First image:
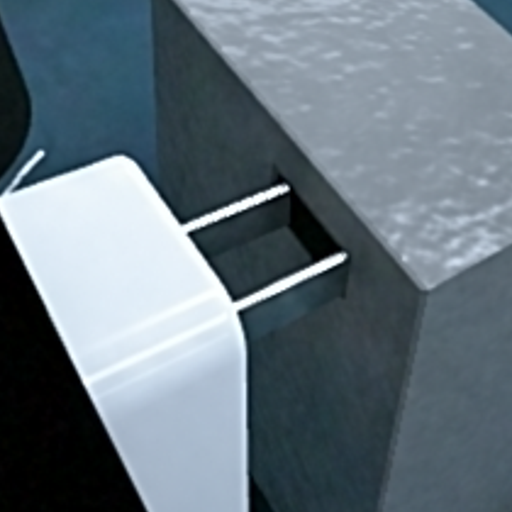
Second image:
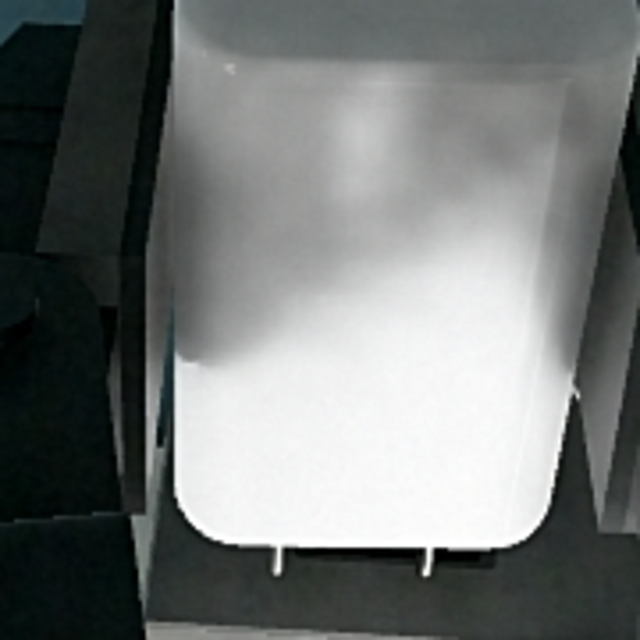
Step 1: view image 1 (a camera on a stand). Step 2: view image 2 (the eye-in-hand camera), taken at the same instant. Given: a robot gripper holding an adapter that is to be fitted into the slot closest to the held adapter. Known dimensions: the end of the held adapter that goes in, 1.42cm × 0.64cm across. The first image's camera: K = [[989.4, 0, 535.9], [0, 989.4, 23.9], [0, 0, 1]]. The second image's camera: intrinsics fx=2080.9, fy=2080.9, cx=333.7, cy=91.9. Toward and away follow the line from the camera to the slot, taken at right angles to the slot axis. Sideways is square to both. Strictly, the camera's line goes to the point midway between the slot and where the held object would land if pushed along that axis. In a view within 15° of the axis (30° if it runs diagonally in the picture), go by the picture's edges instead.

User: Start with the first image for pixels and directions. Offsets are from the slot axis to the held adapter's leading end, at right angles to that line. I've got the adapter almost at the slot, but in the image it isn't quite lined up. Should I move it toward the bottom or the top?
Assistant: top
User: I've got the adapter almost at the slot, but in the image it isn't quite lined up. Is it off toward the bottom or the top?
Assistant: bottom
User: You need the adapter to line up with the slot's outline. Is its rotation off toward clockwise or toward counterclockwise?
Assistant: It's off toward counterclockwise.
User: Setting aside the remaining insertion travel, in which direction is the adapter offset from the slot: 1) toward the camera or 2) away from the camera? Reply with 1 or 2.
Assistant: 1
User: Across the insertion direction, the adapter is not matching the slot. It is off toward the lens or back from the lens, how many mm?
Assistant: Toward the lens, 5.4 mm.
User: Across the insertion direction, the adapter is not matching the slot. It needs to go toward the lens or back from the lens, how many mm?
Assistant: Back from the lens, 5.4 mm.
